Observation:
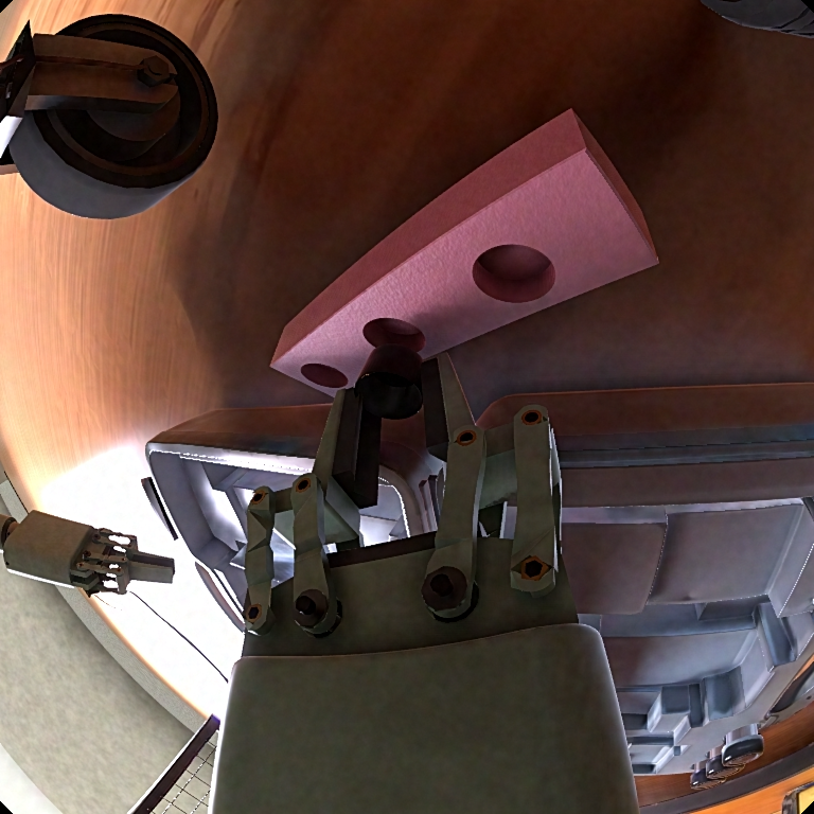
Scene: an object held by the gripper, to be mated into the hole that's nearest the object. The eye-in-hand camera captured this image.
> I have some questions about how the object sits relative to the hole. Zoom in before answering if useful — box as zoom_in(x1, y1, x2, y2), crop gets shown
zoom_in(340, 300, 490, 450)
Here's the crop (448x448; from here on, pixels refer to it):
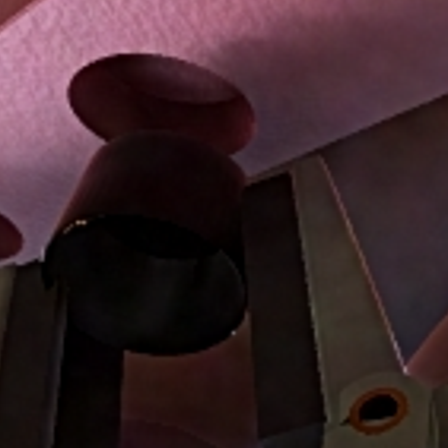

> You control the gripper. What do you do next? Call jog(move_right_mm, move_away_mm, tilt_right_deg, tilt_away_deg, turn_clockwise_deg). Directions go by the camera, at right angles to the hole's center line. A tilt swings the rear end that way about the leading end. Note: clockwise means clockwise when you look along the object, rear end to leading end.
jog(-3.8, -3.7, 2, 16, 0)

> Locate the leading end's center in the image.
(170, 191)

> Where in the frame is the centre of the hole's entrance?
(161, 111)

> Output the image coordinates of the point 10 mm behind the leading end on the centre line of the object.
(157, 239)

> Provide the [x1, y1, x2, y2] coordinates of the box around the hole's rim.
[68, 53, 256, 163]

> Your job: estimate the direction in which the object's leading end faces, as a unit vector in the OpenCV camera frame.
[0.16, -0.75, 0.64]

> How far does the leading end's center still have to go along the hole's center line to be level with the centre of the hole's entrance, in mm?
10.8 mm

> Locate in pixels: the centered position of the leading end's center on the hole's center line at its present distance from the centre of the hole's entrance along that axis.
(146, 173)

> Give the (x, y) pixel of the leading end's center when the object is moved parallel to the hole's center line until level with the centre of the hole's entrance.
(183, 130)
